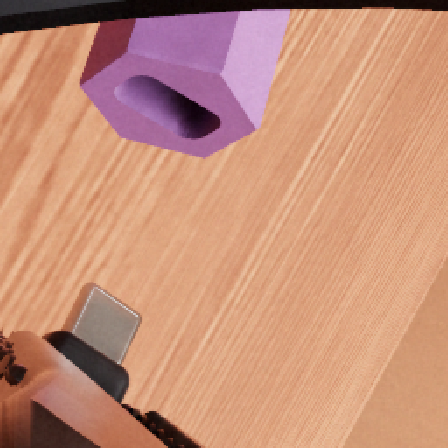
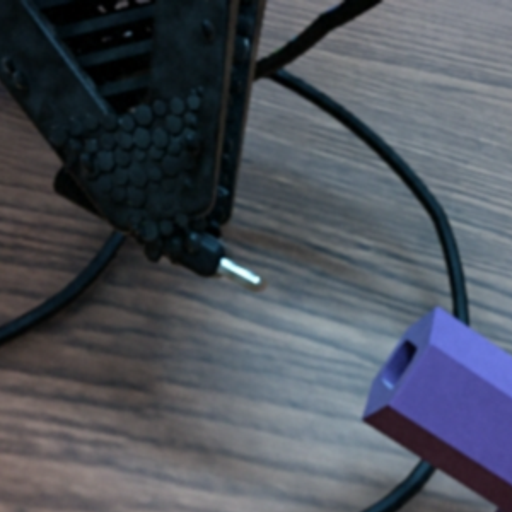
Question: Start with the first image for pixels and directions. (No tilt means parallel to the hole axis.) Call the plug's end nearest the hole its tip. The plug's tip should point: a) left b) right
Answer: a
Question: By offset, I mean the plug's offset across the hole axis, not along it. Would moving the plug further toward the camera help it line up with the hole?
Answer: Yes
